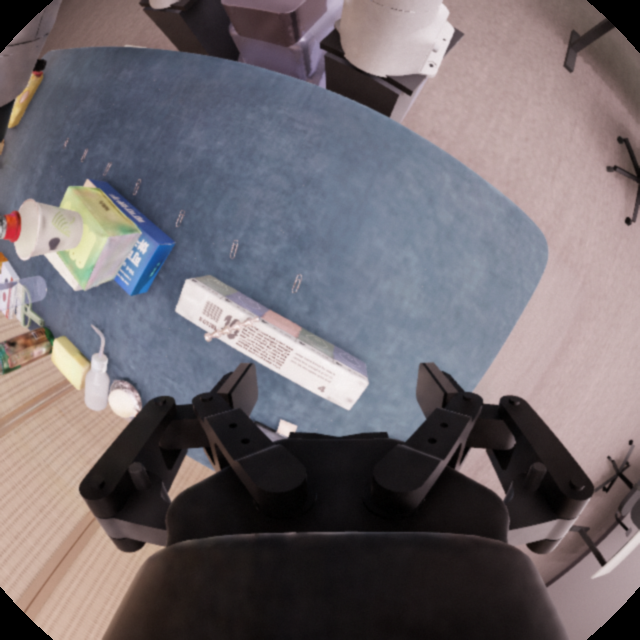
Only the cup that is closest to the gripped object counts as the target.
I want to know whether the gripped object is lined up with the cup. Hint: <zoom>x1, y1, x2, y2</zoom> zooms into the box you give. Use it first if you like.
<zoom>0, 170, 130, 300</zoom>
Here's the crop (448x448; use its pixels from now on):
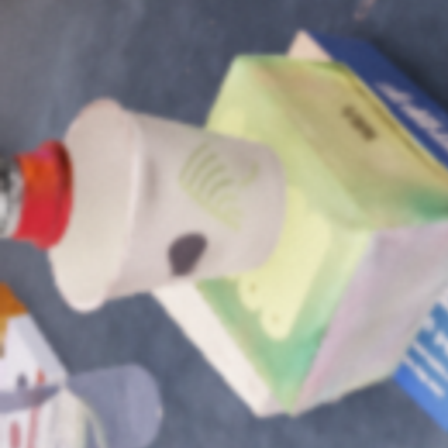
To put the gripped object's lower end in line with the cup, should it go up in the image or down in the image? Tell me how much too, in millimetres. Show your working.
Leading end at (55, 193), cup at (88, 204)
Gap along the axis ≈ 13.5 mm
Pushed straight in, it lands at (84, 193)
Its miss has a component of 11.7 px up in the image
Scale that way ≈ 2.88 px/mm
Offset = 11.7 / 2.88 = 4.1 mm
Final answer: 4.1 mm down
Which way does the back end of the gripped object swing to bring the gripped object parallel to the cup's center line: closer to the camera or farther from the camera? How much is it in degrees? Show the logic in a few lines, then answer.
If it were straight, the gripped object would be seen about 63° from end-on
It's seen about 65° from end-on
Its back end leans 65 - 63 = 2° farther from the camera, so its leading end points closer to the camera
Final answer: 2 deg closer
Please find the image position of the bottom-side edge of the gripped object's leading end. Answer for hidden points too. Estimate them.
(53, 247)
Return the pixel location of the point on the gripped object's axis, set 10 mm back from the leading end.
(33, 195)
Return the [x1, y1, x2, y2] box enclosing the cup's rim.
[50, 106, 132, 303]
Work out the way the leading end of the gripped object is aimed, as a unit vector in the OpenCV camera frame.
[0.09, -0.26, 0.96]
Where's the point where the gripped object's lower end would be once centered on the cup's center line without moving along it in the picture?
(59, 205)
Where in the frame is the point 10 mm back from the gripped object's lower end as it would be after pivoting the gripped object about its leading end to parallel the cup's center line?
(33, 194)
